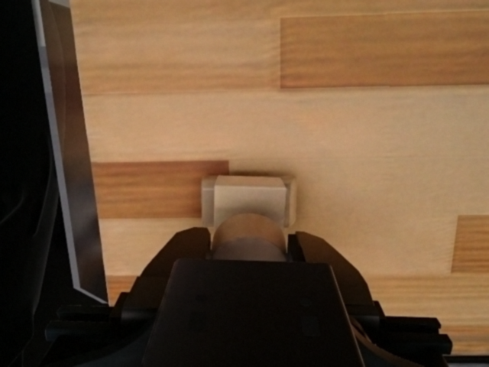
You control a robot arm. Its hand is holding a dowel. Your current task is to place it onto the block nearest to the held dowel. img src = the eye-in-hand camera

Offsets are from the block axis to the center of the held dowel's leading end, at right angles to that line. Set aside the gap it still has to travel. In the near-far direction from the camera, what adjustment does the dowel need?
Move it nearer the camera.
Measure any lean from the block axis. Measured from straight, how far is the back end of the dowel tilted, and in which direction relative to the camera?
12°, away from the camera
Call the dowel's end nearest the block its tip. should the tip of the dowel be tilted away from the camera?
yes
